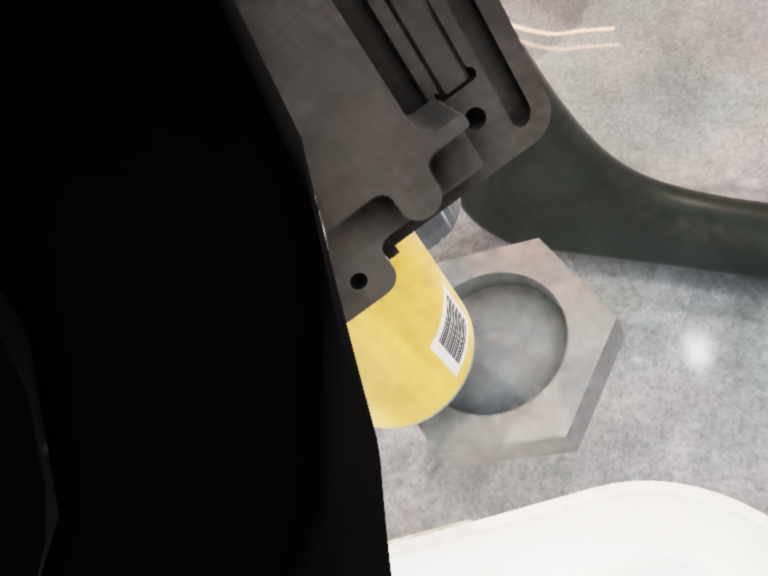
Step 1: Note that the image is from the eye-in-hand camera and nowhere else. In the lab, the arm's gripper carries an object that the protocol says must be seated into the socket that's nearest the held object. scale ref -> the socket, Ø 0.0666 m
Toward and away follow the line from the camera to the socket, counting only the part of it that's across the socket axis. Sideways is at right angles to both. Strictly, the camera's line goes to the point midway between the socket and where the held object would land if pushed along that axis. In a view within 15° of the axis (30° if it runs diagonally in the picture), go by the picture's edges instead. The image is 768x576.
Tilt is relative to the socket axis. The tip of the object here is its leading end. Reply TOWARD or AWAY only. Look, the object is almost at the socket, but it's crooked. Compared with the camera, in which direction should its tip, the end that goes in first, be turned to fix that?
TOWARD
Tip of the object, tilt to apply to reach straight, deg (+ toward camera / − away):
6°
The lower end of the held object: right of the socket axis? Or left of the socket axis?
left
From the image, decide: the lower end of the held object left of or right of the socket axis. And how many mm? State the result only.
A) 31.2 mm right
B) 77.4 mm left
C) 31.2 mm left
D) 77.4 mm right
C
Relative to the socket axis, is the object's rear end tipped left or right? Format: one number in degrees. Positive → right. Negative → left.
1
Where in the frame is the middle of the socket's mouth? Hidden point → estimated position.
(489, 340)
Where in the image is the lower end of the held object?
(397, 350)
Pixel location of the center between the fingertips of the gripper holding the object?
(216, 170)
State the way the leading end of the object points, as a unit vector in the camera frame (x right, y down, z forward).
[0.37, 0.42, 0.83]
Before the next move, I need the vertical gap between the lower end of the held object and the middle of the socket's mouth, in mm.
28.6 mm
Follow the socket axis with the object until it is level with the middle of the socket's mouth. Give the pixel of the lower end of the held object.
(424, 375)
